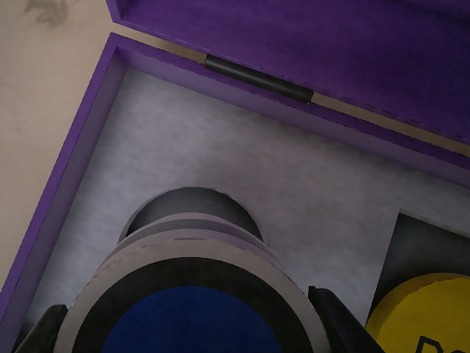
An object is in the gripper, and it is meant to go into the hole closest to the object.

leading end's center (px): (191, 295)
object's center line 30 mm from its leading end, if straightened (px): (190, 324)
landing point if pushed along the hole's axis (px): (192, 278)
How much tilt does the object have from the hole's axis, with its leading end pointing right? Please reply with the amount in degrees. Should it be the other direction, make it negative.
-1
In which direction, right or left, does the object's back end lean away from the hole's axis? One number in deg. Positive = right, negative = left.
1
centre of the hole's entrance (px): (192, 265)
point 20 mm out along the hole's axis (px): (192, 275)
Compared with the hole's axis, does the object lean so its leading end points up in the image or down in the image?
up
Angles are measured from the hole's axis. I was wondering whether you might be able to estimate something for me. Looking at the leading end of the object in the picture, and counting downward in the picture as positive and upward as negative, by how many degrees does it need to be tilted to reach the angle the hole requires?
+8°
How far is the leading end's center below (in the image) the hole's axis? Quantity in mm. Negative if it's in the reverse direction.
4.5
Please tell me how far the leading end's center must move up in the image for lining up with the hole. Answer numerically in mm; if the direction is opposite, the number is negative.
4.5
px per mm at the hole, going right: 2.8
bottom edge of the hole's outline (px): (193, 352)
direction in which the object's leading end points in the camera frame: [0.04, 0.03, 1.00]
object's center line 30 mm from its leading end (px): (191, 342)
